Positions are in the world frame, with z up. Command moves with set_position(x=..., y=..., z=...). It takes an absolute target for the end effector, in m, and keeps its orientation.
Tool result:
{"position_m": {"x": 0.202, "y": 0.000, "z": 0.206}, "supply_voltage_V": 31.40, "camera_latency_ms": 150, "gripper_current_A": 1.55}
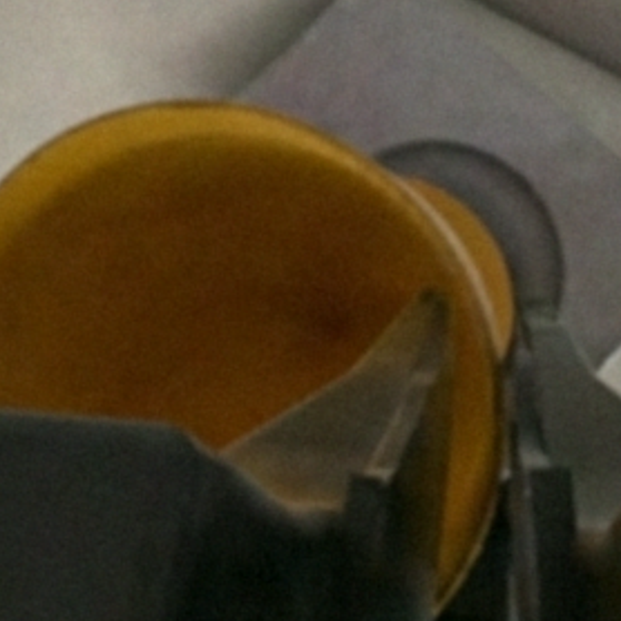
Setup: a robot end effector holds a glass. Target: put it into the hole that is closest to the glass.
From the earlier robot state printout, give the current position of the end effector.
{"x": 0.202, "y": 0.000, "z": 0.206}
